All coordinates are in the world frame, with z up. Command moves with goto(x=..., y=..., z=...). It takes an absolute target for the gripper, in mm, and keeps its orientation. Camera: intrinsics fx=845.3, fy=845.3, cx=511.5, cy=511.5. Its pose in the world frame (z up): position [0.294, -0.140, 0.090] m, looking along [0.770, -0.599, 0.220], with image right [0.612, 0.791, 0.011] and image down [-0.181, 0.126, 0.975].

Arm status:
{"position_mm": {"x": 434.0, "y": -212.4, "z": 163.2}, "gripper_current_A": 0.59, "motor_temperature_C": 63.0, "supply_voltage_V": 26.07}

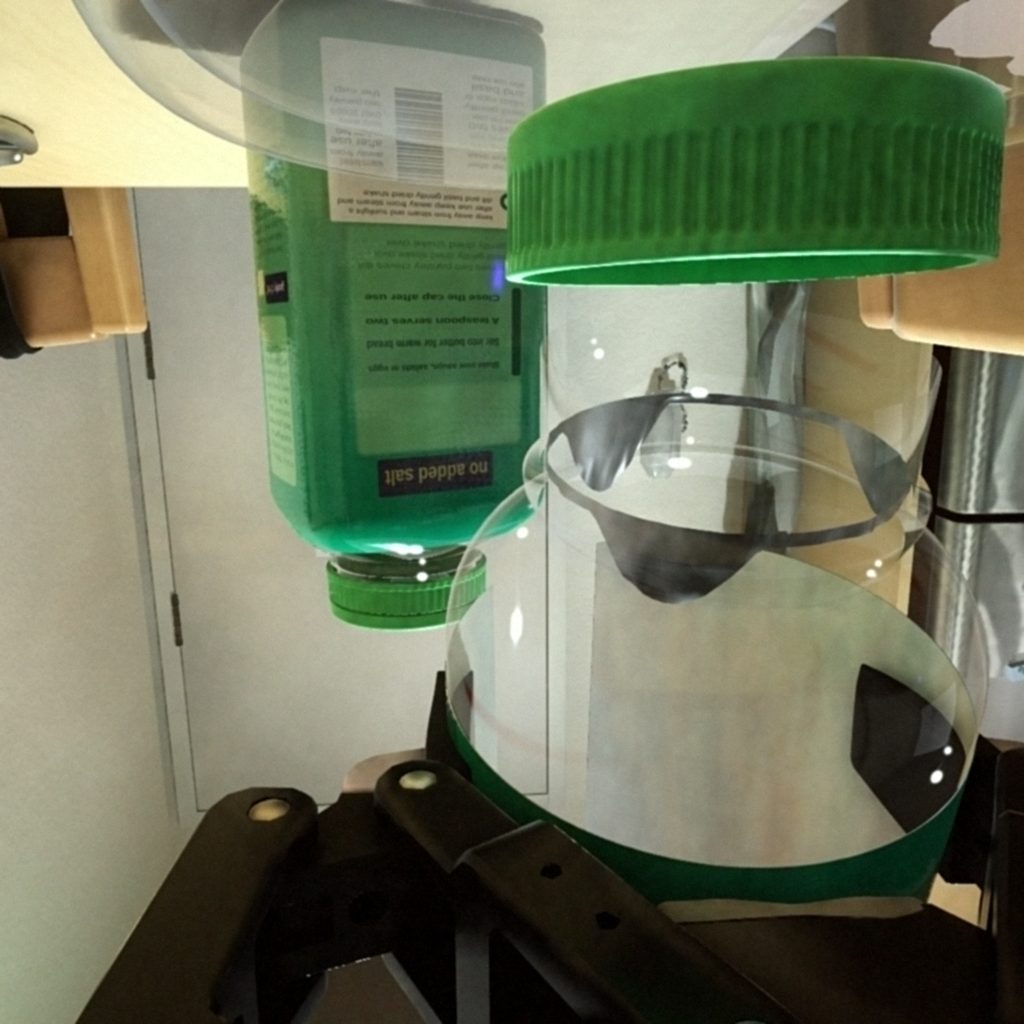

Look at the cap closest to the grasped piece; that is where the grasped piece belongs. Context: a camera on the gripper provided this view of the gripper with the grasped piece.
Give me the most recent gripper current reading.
0.59 A

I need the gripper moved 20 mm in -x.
goto(x=414.0, y=-212.4, z=163.2)
